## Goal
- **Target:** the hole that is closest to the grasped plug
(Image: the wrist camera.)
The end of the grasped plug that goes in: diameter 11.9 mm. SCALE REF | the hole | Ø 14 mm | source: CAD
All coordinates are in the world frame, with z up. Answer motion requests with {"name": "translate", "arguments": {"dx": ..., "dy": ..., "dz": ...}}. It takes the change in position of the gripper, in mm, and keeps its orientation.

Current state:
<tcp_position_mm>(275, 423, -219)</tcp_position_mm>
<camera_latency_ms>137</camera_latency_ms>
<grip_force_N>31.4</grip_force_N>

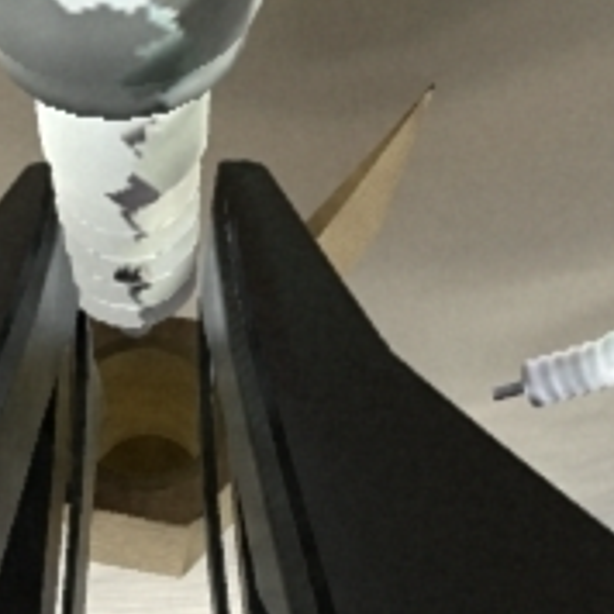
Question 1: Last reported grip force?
31.4 N
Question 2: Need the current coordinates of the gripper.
(275, 423, -219)
